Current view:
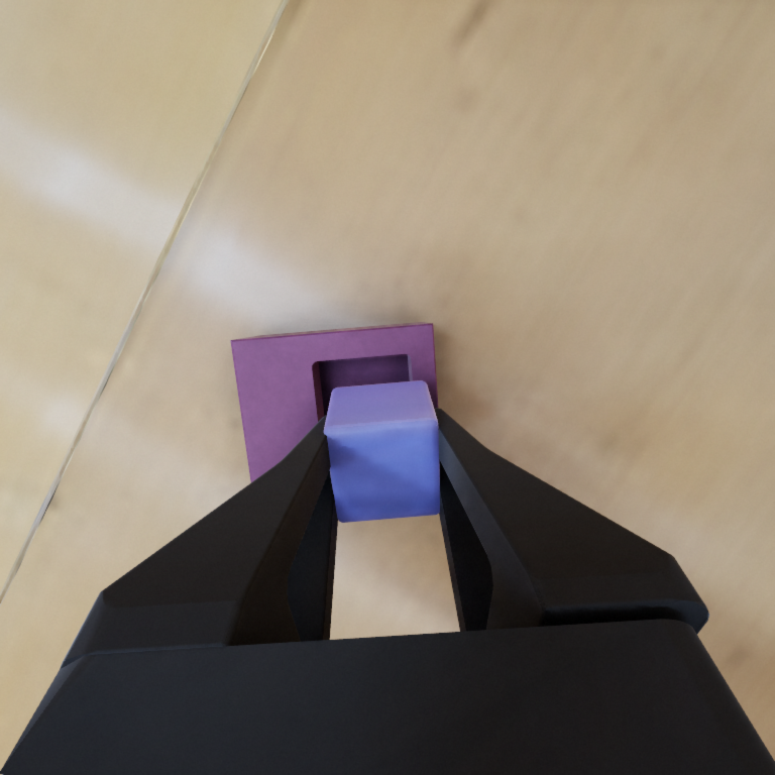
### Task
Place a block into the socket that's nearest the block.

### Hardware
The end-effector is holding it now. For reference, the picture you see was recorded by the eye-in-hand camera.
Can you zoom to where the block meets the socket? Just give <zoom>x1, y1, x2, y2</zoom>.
<zoom>290, 340, 510, 560</zoom>
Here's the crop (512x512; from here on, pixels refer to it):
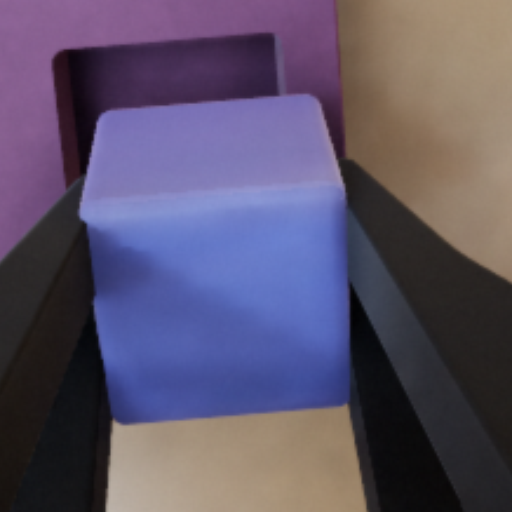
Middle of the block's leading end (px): (216, 200)
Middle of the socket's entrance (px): (177, 160)
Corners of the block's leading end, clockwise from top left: (97, 107), (317, 88), (325, 284), (125, 301)
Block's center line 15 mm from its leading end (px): (219, 261)
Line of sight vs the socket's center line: 13°
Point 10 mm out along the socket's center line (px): (175, 176)
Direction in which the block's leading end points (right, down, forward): [-0.03, -0.41, 0.91]
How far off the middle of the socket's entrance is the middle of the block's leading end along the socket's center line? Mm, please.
Can't tell exactly from nearly end-on: roughly 0 to 13 mm. A side view would help.
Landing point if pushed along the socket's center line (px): (216, 188)
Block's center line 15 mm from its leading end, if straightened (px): (219, 232)
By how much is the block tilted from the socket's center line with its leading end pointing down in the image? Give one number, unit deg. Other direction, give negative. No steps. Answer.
-15
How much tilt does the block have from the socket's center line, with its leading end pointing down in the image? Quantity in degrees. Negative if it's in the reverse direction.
-15
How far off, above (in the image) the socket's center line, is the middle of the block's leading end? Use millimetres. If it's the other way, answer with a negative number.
-4.2
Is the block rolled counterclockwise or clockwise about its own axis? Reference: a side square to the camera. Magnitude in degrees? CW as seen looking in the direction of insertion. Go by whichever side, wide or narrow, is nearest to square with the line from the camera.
2° counterclockwise
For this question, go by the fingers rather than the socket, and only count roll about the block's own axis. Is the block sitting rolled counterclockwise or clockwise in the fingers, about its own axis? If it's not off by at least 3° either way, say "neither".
neither
